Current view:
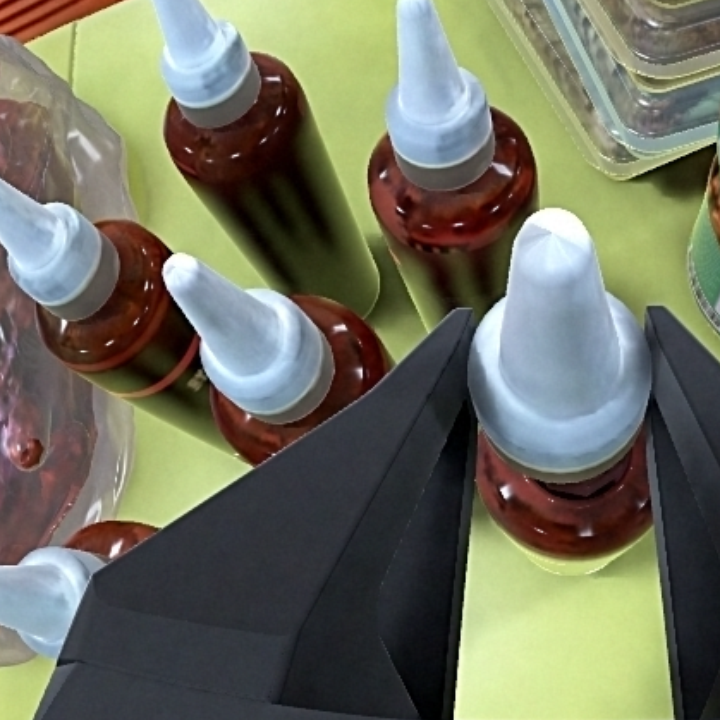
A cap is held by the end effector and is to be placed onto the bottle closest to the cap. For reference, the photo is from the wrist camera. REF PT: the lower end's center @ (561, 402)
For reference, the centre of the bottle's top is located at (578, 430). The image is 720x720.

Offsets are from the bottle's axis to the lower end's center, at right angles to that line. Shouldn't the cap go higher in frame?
Yes

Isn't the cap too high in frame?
No

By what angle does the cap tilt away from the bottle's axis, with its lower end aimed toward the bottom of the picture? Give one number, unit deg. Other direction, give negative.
0
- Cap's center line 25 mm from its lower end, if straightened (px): (559, 354)
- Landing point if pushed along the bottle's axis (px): (562, 438)
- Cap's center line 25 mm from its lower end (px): (559, 353)

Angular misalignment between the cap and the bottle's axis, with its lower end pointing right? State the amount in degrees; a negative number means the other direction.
0

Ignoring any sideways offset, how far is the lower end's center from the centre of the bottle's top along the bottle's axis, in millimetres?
Can't tell exactly from nearly end-on: about 19 to 35 mm. A side view would settle it.
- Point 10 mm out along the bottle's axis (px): (578, 419)
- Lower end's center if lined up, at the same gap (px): (580, 393)
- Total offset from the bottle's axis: 3.6 mm
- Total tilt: 0 degrees
